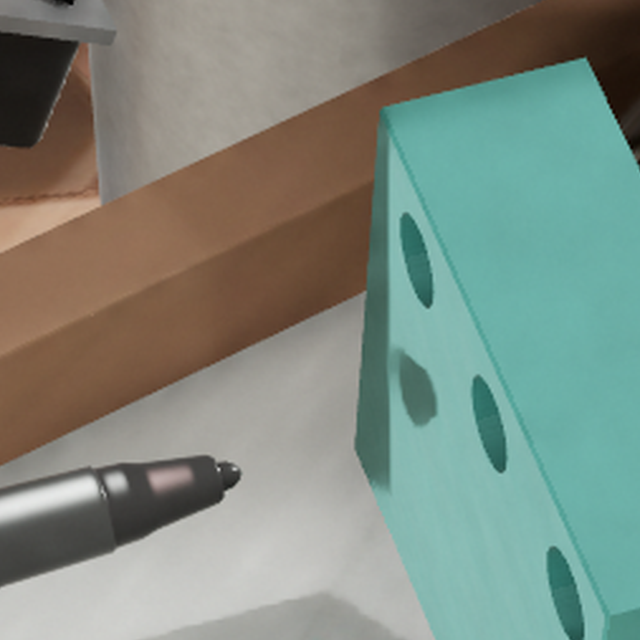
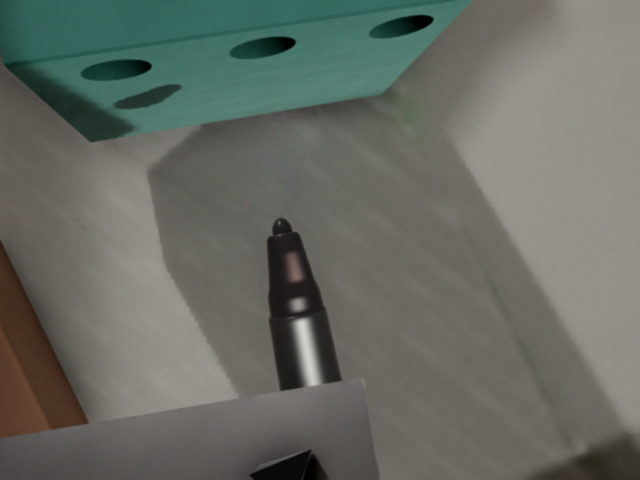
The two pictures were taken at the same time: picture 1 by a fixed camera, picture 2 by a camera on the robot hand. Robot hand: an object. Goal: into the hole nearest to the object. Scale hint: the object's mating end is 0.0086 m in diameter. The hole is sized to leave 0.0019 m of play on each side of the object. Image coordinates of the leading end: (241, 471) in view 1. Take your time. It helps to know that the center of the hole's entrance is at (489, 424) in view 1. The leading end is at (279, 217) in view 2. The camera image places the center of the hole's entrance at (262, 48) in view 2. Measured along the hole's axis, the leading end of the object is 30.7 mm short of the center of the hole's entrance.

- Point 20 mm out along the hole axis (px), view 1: (332, 464)
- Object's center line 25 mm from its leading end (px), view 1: (41, 526)
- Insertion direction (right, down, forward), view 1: [0.95, -0.24, 0.22]
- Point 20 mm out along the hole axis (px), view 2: (283, 156)
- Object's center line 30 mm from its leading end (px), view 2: (310, 379)
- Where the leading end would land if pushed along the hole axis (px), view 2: (247, 51)
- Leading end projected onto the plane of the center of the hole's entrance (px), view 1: (481, 408)
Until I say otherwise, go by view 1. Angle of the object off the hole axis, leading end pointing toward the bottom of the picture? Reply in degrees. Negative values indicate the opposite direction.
-0.8
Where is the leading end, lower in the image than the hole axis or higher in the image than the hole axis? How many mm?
Higher, 2.0 mm
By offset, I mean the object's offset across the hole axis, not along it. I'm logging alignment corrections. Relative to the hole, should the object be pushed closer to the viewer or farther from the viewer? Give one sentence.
It should be pushed closer to the viewer.
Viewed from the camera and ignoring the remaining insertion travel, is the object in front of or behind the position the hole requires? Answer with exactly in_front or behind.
behind
